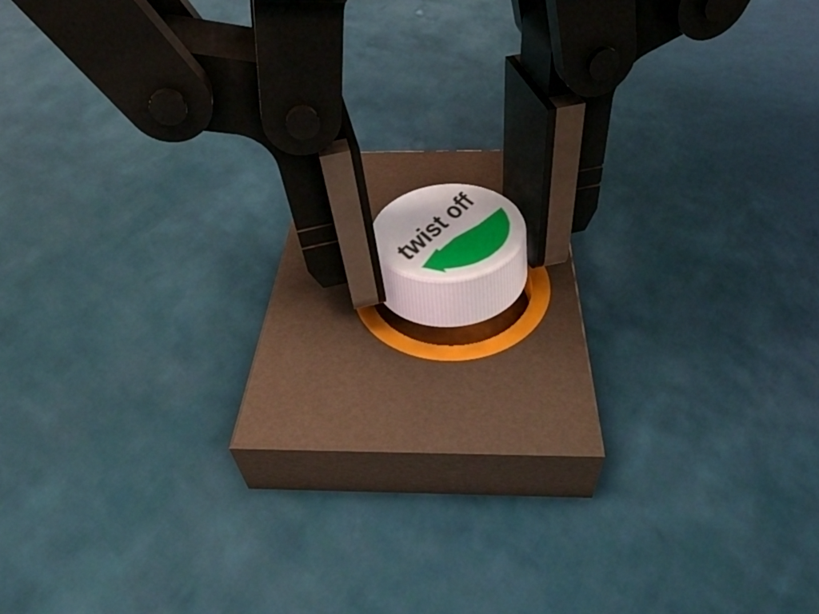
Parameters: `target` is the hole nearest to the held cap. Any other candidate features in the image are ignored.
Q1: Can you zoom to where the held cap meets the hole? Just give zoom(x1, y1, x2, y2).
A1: zoom(350, 170, 620, 440)
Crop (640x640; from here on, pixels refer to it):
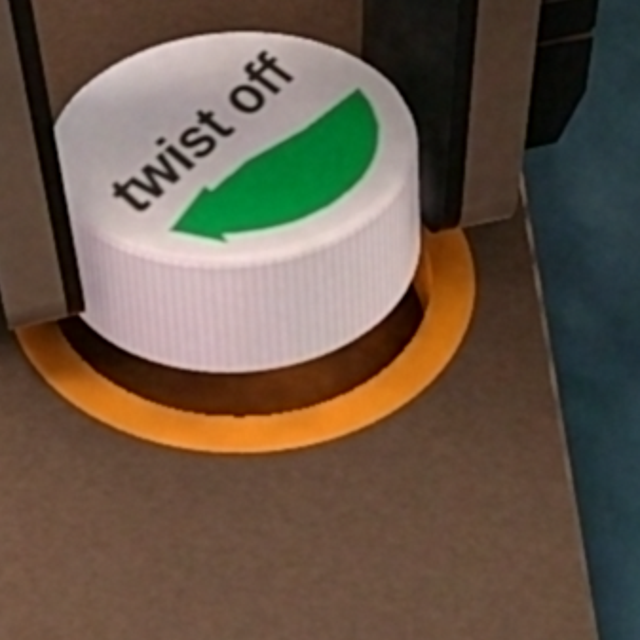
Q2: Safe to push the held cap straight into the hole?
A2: No. Swing the held cap's back end 2° right and 2° to the near side, pivoting on its bottom. Then push it straight in.
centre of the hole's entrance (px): [238, 269]
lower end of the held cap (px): [236, 242]
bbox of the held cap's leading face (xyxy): [58, 130, 418, 373]
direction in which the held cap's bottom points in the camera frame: [0.09, 0.71, 0.70]
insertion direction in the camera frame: [0.05, 0.68, 0.73]
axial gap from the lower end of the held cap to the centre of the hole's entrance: 3.5 mm
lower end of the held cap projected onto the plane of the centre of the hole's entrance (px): [236, 269]
